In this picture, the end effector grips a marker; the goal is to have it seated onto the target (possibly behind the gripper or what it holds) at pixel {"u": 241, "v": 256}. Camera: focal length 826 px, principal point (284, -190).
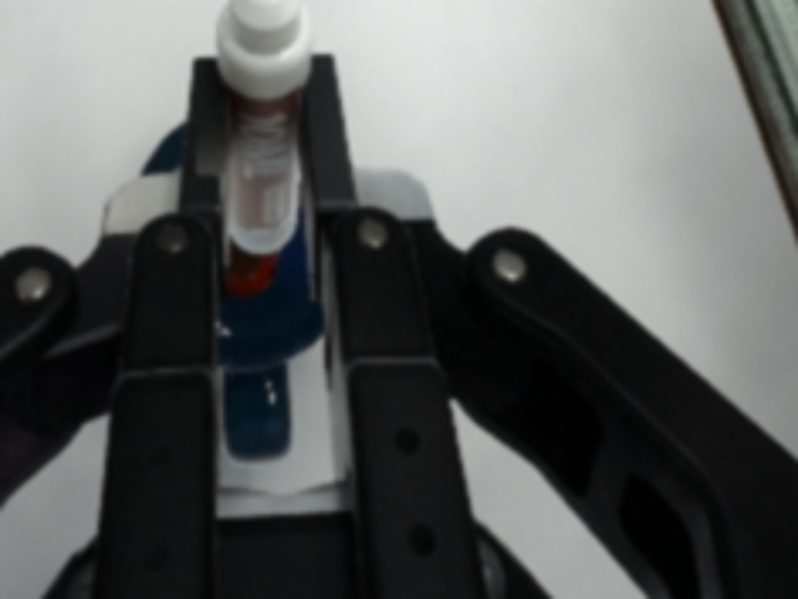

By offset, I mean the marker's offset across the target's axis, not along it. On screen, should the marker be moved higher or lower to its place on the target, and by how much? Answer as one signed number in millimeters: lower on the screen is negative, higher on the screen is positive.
-9.3 mm
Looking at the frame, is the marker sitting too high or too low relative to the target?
Too high
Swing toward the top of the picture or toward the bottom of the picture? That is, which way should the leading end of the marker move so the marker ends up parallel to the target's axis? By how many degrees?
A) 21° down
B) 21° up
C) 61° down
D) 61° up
B
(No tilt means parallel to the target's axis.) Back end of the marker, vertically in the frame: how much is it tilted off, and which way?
21°, up
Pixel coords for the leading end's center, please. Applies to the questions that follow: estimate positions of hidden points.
(261, 216)
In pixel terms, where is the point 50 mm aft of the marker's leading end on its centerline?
(263, 129)
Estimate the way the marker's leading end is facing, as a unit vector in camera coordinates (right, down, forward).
[-0.03, 0.71, 0.70]
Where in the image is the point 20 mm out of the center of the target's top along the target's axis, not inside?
(240, 264)
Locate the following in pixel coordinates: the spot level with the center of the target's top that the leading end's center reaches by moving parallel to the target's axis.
(261, 216)
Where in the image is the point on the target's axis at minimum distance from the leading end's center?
(241, 258)
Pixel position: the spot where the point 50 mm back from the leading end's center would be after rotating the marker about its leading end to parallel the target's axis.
(262, 227)
